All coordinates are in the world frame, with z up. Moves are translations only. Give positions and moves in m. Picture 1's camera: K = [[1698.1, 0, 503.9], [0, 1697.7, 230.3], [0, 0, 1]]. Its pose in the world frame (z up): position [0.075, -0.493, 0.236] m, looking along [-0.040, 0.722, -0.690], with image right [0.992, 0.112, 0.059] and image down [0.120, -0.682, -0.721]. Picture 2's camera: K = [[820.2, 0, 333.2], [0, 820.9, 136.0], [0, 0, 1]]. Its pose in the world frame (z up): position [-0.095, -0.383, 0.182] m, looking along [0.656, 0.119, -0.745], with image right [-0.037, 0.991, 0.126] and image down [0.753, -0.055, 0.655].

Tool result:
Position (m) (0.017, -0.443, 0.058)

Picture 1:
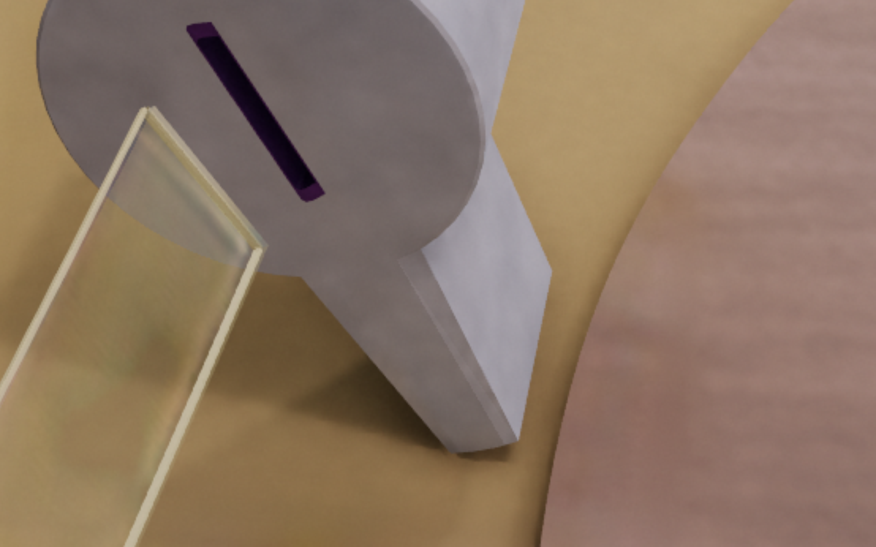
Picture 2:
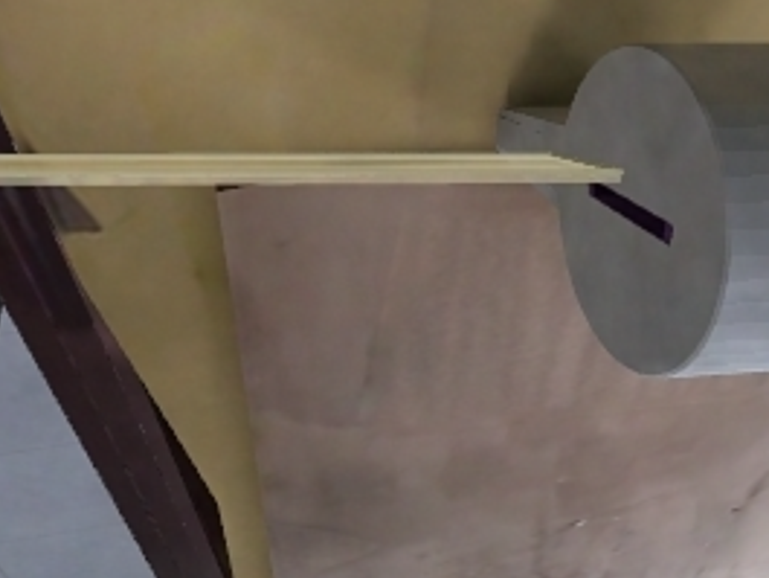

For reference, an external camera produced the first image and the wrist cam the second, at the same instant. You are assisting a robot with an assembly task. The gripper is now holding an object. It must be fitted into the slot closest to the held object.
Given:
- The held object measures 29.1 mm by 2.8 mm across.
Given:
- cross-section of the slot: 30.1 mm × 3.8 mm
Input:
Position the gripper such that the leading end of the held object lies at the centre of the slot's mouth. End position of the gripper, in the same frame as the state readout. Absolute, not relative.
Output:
(0.023, -0.436, 0.065)
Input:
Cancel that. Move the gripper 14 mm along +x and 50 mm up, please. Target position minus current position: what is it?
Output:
(0.014, 0.000, 0.050)
